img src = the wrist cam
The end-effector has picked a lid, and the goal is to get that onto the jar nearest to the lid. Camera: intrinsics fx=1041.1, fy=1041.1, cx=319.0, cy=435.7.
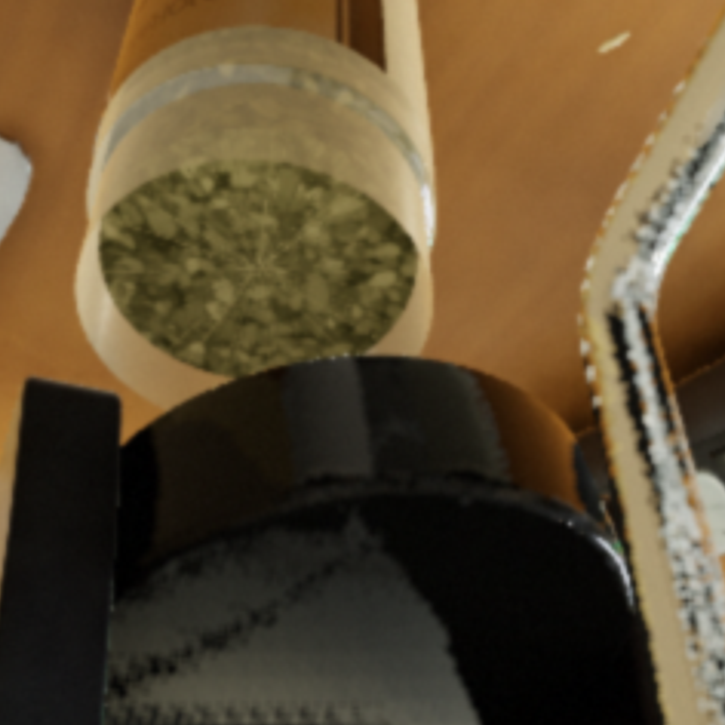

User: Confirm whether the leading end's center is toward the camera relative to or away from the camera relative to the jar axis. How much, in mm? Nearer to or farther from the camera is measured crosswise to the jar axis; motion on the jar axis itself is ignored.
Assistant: toward, 3.3 mm

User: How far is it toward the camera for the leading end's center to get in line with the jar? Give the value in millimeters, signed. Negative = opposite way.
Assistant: -3.3

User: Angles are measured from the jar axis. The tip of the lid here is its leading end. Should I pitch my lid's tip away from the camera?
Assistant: No.

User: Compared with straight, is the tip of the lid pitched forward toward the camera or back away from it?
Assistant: The tip is pitched back away from the camera.

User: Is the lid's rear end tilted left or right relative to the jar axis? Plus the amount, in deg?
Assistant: right, 8.4°
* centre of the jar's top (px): [258, 268]
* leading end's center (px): [334, 548]
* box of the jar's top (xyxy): [98, 126, 417, 381]
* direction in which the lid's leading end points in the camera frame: [-0.14, -0.71, 0.69]
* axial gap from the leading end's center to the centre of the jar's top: 41.8 mm
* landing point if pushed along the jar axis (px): [335, 249]
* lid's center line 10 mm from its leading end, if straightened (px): [333, 649]
